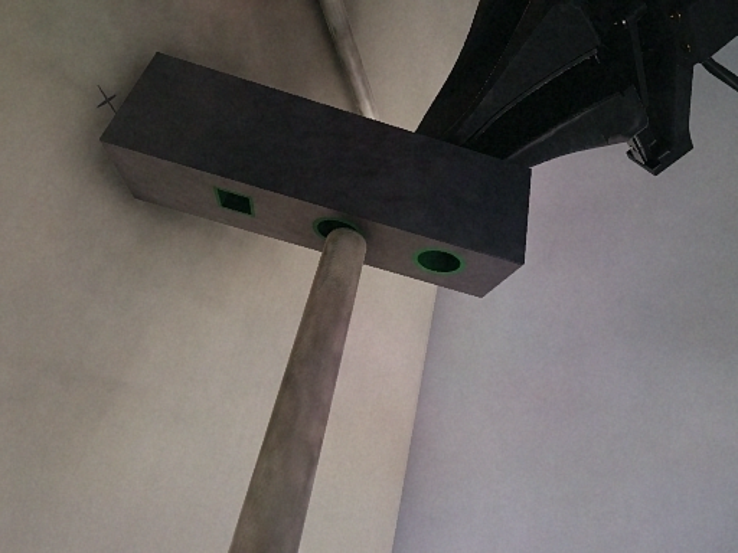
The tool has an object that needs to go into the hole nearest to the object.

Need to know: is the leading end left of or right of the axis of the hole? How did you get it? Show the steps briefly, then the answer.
Leading end at (347, 239), hole at (338, 232)
Gap along the axis ≈ 1.3 mm
Pushed straight in, it lands at (348, 236)
Its miss has a component of 10.6 px right
Scale that way ≈ 2.84 px/mm
Offset = 10.6 / 2.84 = 3.7 mm
=> Right

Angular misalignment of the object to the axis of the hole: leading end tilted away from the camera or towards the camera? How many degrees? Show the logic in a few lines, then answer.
If it were straight, the object would be seen about 61° from end-on
It's seen about 47° from end-on
Its back end leans 61 - 47 = 14° towards the camera, so its leading end points away from the camera
=> Away, 14°

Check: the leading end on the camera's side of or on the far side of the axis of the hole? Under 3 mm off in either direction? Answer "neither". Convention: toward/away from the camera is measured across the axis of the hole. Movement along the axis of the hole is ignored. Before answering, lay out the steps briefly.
Leading end at (347, 239), hole at (338, 232)
Gap along the axis ≈ 1.3 mm
Pushed straight in, it lands at (348, 236)
Its miss has a component of 0.4 px away from the camera
Scale that way ≈ 1.39 px/mm
Offset = 0.4 / 1.39 = 0.3 mm
=> neither

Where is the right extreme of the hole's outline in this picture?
(359, 238)

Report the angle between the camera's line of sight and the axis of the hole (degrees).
61°

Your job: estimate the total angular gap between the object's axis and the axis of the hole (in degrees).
14°
